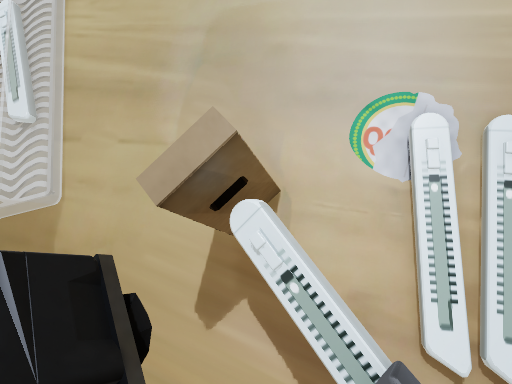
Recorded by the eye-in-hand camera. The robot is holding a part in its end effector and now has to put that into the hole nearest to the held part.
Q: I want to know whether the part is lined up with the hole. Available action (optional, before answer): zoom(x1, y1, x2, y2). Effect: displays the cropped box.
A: zoom(170, 110, 390, 330)
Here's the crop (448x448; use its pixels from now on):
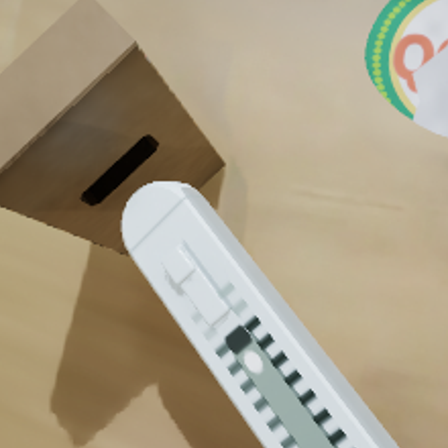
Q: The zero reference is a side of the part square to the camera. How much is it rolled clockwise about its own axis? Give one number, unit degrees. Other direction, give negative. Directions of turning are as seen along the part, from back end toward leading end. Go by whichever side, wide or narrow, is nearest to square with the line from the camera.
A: -24.3
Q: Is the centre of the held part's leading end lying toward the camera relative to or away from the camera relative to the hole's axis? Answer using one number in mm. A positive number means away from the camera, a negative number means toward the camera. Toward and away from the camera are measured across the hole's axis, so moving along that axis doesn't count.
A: -4.9
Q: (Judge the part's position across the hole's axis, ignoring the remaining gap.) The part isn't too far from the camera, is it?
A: No, it isn't.
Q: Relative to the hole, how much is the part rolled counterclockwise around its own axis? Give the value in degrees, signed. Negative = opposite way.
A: 17.6
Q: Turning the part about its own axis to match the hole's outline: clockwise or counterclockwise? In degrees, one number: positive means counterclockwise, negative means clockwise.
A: -17.6
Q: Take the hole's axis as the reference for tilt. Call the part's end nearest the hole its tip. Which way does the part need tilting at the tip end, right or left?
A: Left
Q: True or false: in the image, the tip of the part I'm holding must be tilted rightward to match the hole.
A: False
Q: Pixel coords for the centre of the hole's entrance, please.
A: (120,171)
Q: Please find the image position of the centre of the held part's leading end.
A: (142,192)
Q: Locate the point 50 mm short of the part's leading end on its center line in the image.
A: (260,354)
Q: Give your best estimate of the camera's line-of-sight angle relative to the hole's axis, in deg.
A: 66.4°
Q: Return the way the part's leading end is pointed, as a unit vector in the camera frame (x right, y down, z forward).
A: [-0.57, -0.73, 0.37]
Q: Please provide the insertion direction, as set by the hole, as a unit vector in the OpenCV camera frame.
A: [-0.63, -0.69, 0.35]
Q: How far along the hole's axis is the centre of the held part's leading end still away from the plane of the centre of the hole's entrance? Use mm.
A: 10.8 mm
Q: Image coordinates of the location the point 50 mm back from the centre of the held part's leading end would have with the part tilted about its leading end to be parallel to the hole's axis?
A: (274,343)
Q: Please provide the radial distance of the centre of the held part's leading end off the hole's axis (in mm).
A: 5.0 mm
